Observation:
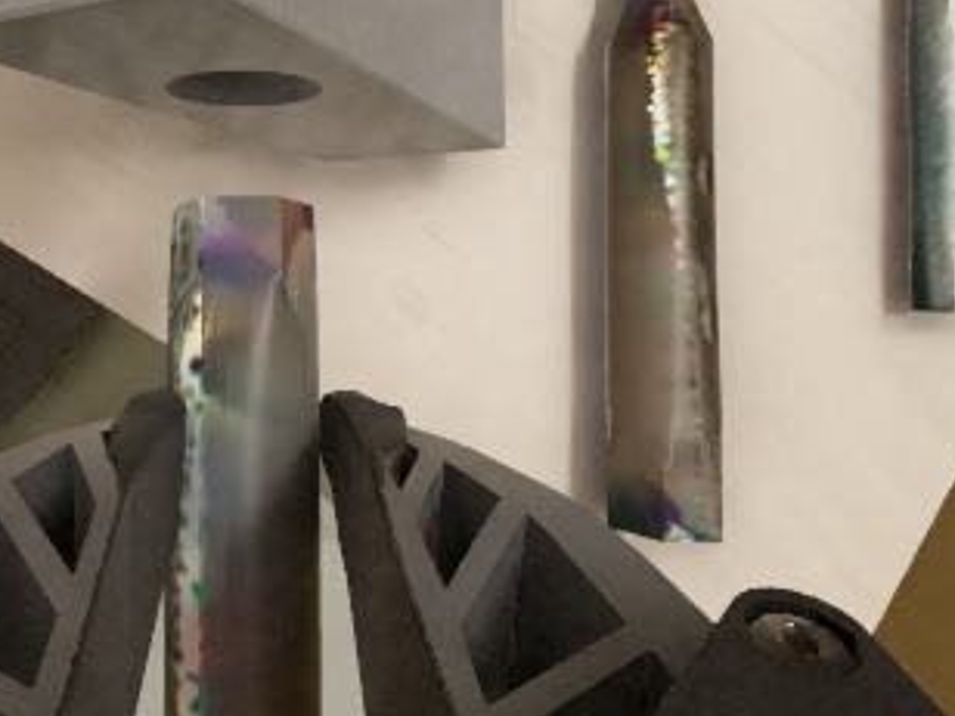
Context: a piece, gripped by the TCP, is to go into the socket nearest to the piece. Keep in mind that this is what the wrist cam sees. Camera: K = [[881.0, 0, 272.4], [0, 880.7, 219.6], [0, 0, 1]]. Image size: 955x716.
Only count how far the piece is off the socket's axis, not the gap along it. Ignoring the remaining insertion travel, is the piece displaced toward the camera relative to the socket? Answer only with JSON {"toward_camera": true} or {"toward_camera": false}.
{"toward_camera": true}
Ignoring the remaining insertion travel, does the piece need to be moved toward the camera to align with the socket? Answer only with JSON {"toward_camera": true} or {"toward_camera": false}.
{"toward_camera": false}
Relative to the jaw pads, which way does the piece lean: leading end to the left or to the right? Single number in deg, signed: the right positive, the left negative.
-1
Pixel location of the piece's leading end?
(243, 205)
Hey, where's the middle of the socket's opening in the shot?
(243, 90)
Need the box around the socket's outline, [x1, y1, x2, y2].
[163, 70, 321, 106]
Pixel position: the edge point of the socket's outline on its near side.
(243, 70)
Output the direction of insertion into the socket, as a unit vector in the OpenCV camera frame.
[0.00, -1.00, 0.08]
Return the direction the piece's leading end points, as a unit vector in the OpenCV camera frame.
[-0.01, -0.99, 0.13]
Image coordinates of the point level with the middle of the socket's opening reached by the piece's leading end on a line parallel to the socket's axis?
(243, 80)
